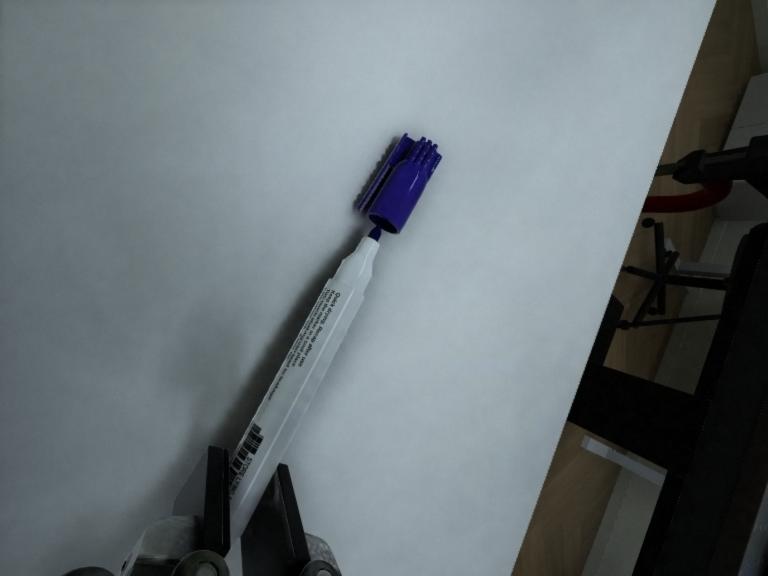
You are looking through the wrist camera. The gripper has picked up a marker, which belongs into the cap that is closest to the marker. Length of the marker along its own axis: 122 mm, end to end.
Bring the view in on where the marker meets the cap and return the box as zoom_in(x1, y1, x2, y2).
zoom_in(320, 180, 430, 290)
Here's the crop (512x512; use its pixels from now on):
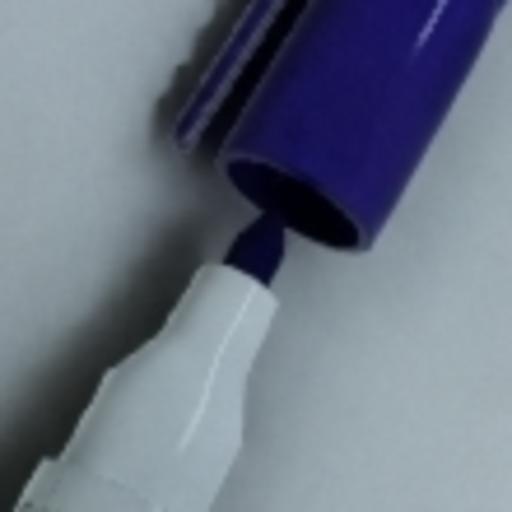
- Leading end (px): [278, 213]
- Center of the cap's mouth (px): [293, 204]
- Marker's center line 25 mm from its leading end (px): [143, 467]
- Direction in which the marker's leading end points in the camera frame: [0.44, -0.87, 0.22]
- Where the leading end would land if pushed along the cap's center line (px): [289, 193]
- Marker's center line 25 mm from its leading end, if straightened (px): [131, 465]
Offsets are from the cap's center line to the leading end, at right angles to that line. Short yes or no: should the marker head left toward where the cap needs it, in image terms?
No
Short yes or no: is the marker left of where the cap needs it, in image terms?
Yes
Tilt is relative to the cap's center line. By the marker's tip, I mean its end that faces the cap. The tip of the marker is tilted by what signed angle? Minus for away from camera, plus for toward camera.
-5°
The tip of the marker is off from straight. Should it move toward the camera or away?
toward
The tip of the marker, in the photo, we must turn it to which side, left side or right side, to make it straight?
right
